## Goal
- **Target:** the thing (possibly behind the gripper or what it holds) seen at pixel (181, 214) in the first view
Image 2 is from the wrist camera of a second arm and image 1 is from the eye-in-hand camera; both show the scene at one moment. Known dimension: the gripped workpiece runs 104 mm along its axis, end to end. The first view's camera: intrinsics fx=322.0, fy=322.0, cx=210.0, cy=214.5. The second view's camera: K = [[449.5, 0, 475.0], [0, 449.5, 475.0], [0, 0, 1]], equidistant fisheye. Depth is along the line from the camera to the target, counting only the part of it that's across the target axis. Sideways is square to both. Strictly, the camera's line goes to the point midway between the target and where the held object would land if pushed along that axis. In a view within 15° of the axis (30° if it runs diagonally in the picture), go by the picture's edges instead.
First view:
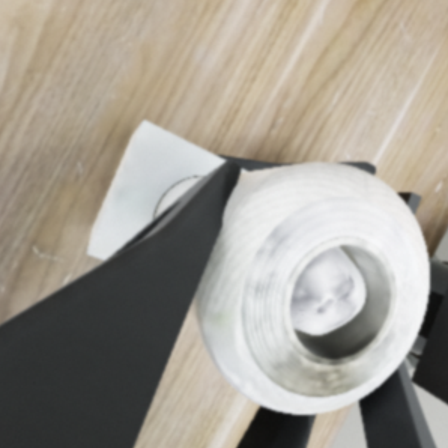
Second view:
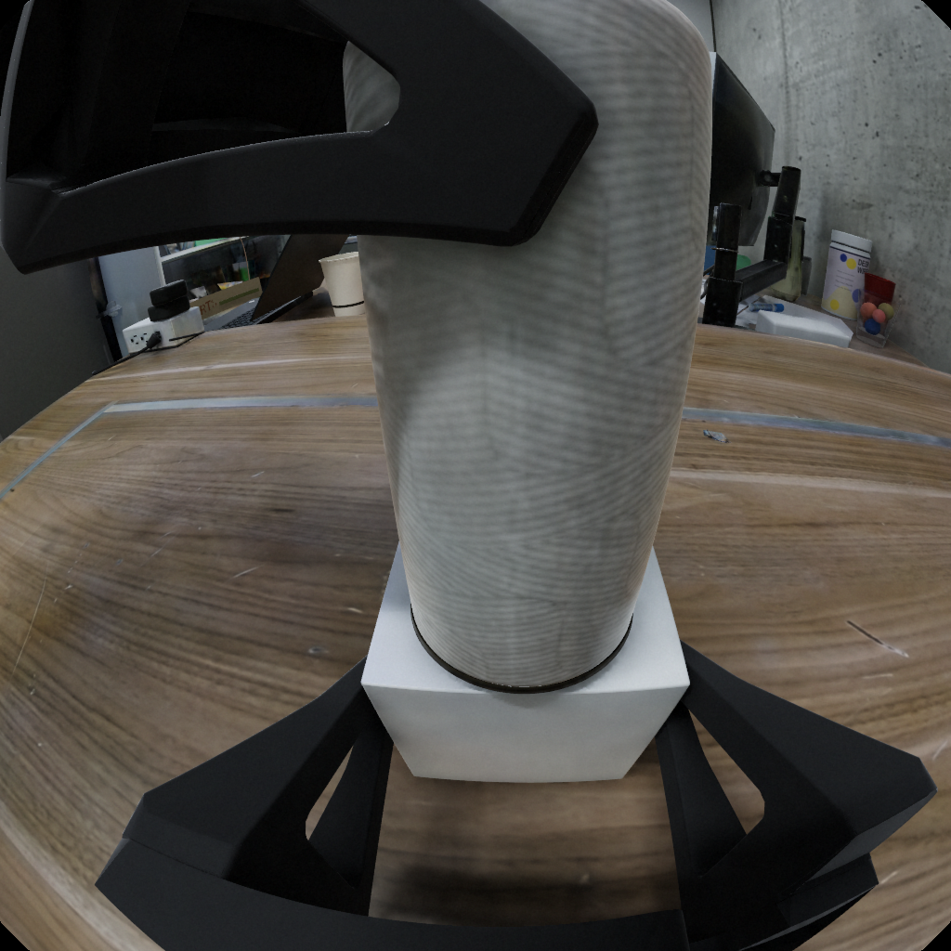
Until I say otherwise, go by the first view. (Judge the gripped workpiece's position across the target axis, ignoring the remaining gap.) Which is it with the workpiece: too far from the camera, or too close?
Too far from the camera, 11 mm.
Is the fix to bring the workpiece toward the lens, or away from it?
Toward the lens, 11 mm.
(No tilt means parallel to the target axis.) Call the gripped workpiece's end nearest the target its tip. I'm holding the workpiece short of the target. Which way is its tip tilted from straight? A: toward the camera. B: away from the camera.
B
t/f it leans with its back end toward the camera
true
